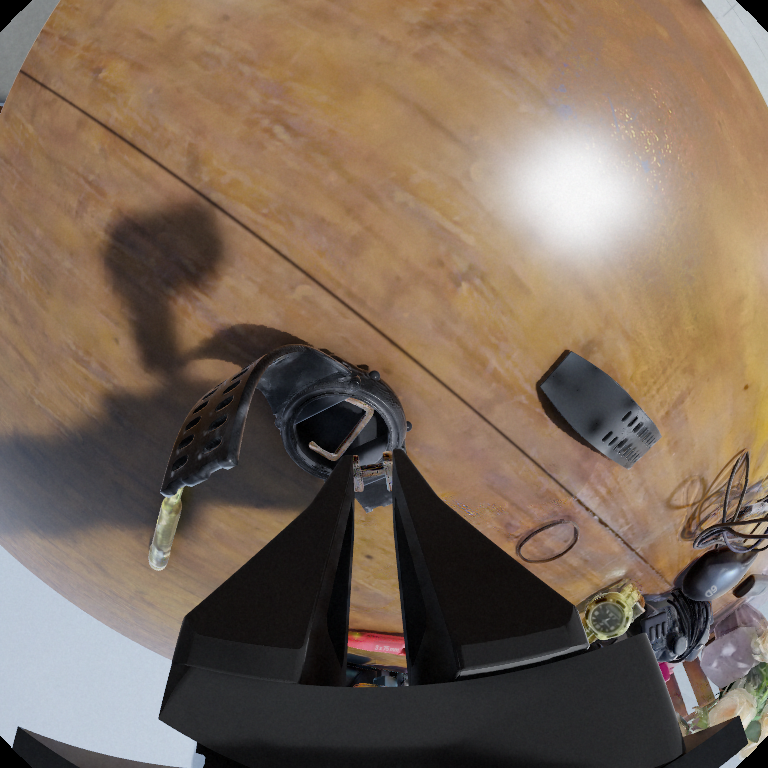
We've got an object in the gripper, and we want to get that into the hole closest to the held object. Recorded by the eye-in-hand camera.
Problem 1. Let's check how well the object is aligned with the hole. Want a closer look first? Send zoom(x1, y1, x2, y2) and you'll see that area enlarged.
zoom(240, 270, 540, 570)
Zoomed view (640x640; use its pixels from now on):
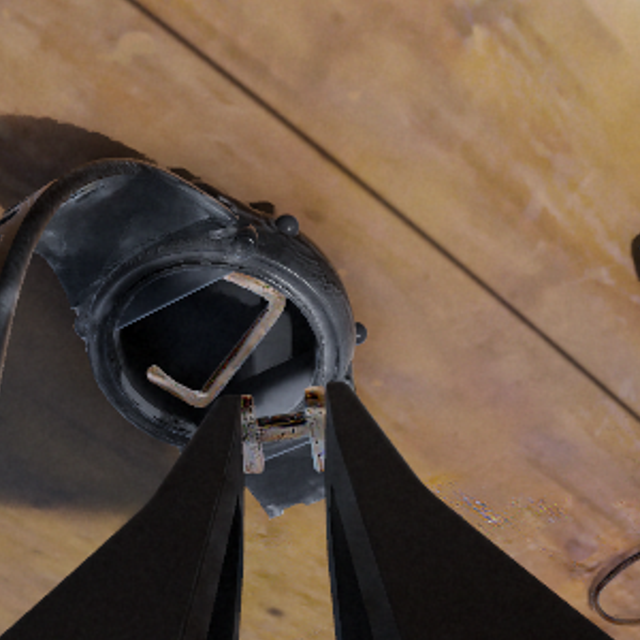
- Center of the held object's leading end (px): (283, 427)
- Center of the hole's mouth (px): (213, 360)
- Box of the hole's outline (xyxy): [111, 269, 319, 437]
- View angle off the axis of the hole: 37°
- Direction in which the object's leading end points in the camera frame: [-0.03, -0.35, 0.94]
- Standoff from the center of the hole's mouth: 17.1 mm
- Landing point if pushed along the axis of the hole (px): (287, 360)

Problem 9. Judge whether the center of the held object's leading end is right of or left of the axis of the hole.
Right

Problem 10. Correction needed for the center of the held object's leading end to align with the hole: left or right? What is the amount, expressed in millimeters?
Left, 12.4 mm

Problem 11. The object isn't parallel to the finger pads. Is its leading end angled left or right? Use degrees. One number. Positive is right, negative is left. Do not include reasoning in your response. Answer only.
0

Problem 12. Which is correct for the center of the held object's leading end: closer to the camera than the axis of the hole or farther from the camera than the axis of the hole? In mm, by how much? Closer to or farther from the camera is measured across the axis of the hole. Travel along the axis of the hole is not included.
Closer, 1.7 mm

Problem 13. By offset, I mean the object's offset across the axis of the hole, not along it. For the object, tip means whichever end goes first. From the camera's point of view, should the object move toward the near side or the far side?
Toward the far side.

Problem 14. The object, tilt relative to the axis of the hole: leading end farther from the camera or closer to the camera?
Farther

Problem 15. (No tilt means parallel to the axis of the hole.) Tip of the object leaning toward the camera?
No
